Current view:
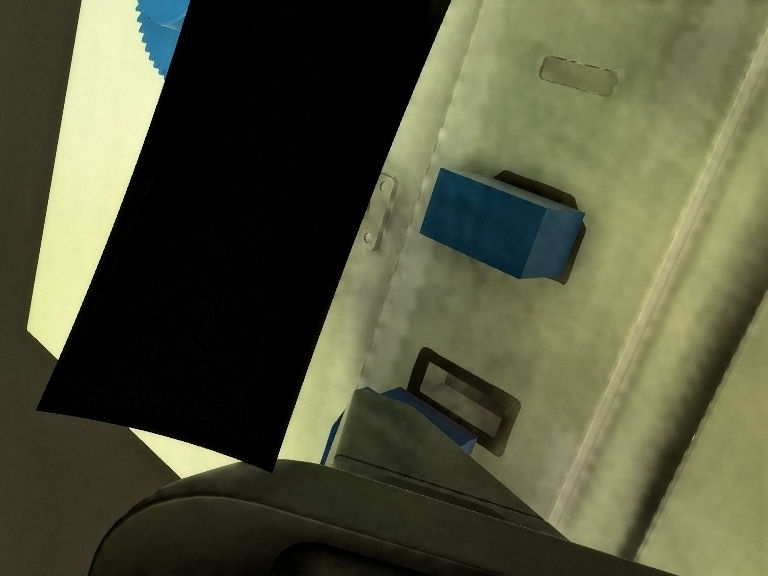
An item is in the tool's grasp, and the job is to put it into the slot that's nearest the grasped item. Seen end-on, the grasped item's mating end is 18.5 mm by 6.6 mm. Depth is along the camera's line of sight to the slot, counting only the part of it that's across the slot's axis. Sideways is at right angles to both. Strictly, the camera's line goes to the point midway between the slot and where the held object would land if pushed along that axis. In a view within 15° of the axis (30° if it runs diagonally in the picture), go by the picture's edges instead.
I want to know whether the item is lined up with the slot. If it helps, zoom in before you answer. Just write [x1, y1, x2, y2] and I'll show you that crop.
[380, 330, 560, 510]
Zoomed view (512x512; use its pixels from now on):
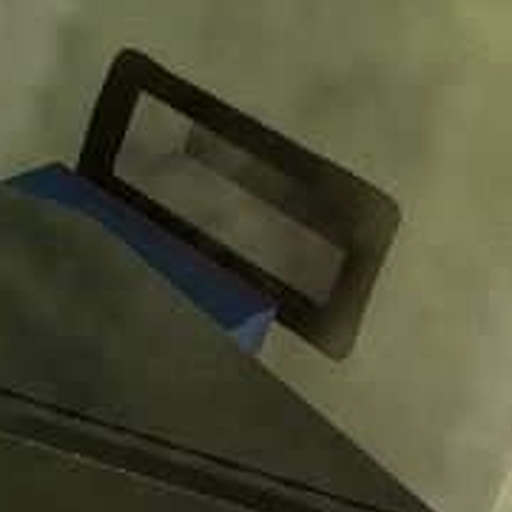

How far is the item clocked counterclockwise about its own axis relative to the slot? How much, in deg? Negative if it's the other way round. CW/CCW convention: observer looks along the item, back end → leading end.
-1

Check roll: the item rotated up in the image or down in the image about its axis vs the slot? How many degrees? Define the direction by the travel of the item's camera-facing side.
1° down

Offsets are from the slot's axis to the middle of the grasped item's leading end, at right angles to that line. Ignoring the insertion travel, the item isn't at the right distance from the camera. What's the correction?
Bring it closer to the camera.

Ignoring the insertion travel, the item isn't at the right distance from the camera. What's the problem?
It's too far from the camera.

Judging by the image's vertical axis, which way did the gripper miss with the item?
Down

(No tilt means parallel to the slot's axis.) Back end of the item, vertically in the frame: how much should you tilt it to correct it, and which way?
3°, up

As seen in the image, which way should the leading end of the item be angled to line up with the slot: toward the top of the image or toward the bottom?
bottom
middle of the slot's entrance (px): [226, 196]
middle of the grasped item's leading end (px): [148, 270]
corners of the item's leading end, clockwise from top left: [56, 159], [279, 302], [245, 387], [28, 241]
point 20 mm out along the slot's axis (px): [59, 253]
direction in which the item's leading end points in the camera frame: [0.58, -0.08, 0.81]
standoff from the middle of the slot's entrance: 8.5 mm
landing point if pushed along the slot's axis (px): [214, 245]
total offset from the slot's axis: 3.7 mm
